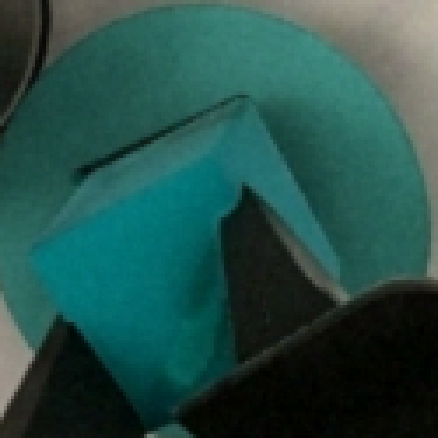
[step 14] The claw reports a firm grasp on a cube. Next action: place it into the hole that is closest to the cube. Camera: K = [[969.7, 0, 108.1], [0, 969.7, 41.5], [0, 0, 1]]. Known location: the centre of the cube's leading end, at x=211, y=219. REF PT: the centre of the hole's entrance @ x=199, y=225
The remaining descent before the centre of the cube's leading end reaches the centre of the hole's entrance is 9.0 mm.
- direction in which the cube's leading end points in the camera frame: [0.30, -0.15, 0.94]
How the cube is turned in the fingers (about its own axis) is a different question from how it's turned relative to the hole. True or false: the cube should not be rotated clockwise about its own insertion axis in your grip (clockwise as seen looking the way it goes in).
True
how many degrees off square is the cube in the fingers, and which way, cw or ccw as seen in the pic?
8.7° cw
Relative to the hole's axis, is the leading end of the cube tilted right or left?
right
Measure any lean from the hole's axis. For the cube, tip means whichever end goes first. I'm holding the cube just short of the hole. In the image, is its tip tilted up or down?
Up
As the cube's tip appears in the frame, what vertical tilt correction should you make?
Tip tilted down
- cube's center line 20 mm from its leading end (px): x=188, y=255
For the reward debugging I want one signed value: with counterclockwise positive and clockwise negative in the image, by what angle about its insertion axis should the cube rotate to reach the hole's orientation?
-3.0°
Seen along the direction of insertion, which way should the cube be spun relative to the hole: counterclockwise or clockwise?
It should be spun clockwise.
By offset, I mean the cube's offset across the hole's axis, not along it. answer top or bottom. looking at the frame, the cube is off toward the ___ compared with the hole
top
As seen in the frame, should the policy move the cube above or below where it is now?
Below
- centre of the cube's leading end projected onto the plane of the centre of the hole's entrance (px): x=215, y=211
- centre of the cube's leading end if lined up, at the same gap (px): x=194, y=233
